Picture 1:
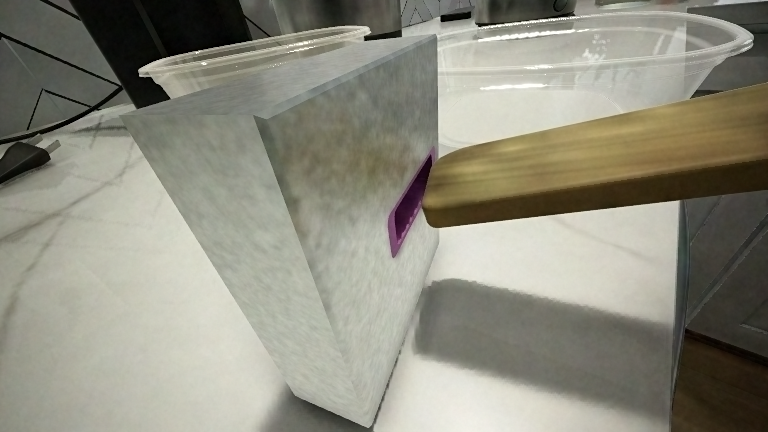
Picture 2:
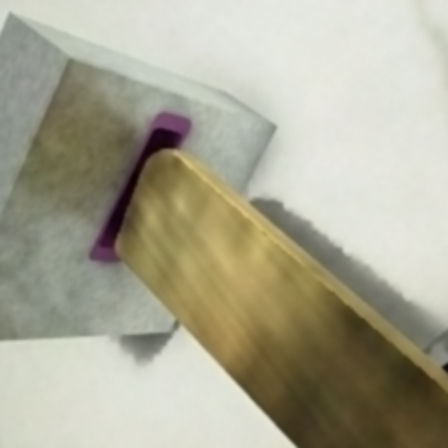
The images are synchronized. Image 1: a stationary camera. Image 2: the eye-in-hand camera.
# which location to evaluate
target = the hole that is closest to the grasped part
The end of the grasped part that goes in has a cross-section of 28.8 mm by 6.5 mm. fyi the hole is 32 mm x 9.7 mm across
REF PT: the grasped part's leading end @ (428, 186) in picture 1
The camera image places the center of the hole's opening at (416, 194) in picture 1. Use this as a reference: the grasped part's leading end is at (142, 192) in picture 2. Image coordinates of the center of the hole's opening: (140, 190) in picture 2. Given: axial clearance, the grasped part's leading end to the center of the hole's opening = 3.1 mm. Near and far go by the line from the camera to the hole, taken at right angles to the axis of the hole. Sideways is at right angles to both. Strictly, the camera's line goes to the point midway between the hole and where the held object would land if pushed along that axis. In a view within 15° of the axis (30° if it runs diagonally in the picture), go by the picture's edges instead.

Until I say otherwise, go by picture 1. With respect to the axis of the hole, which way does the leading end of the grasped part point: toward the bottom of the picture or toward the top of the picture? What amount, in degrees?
14° down
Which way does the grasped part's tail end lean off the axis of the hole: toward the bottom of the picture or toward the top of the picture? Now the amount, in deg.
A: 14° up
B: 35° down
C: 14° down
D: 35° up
A
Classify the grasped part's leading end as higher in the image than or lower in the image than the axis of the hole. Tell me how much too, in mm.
2.4 mm higher
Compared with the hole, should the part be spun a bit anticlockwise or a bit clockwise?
clockwise
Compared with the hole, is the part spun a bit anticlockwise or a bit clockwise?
anticlockwise
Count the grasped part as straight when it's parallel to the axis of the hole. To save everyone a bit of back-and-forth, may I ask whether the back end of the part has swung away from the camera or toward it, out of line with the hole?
Toward
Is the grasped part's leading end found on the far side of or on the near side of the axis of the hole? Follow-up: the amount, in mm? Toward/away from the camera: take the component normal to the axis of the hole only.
0.5 mm to the near side
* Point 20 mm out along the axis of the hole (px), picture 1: (497, 202)
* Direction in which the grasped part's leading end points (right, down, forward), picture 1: [-0.87, 0.10, 0.48]
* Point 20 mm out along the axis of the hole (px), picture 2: (193, 235)
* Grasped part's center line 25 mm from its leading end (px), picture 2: (192, 243)
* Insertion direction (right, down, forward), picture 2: [-0.69, -0.53, 0.49]
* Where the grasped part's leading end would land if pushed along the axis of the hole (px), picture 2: (134, 186)
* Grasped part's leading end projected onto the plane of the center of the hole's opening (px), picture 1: (417, 185)
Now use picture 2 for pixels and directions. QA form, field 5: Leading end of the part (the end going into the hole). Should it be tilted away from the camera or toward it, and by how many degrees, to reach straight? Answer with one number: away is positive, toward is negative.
-15°
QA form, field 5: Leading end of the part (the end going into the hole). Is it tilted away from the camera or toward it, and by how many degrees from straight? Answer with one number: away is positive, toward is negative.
15°
